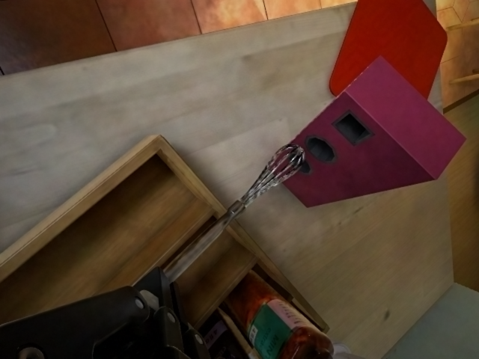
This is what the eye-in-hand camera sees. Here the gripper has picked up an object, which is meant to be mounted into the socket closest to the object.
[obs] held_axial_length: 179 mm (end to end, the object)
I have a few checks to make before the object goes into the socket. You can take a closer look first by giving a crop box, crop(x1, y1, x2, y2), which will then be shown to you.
crop(190, 90, 340, 240)
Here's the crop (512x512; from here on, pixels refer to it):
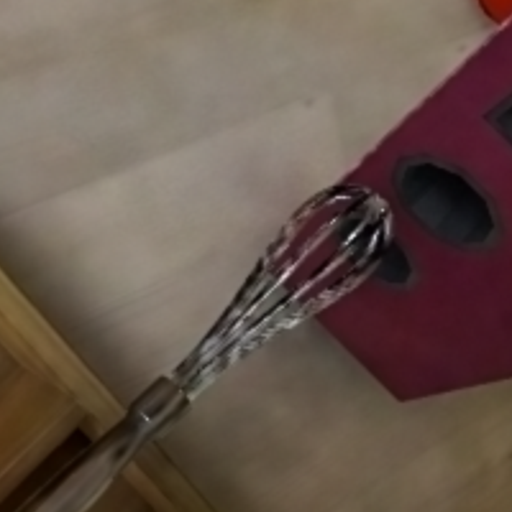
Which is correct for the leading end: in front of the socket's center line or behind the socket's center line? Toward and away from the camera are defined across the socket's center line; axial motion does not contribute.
in front
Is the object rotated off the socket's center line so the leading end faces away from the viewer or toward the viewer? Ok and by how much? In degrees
toward, 1°
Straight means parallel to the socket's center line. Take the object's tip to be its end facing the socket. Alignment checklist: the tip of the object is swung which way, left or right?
right
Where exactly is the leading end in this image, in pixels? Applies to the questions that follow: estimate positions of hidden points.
x=377, y=199
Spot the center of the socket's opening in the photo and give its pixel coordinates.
x=445, y=204
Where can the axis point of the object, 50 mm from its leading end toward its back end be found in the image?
x=197, y=373
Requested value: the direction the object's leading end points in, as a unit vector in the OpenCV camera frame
[0.71, -0.66, 0.24]
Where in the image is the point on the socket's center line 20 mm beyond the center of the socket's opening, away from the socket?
x=383, y=270
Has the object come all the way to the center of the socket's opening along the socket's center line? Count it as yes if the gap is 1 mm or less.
no
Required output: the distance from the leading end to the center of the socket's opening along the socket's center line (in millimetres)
11.7 mm
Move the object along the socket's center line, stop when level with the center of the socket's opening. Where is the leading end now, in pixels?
x=414, y=161
